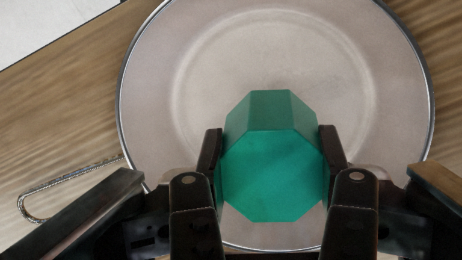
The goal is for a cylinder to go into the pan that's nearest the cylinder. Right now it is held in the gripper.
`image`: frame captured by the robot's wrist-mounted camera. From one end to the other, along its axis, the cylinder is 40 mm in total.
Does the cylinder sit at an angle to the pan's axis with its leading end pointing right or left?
left
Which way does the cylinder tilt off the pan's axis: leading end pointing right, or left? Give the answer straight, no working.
left
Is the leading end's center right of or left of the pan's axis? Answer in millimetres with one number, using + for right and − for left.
+1.2
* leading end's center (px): (271, 130)
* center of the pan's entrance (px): (268, 127)
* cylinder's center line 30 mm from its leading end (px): (271, 164)
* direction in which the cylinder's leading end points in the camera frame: [0.07, -0.42, 0.91]
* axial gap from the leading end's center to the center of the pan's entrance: 4.1 mm
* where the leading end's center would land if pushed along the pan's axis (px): (271, 126)
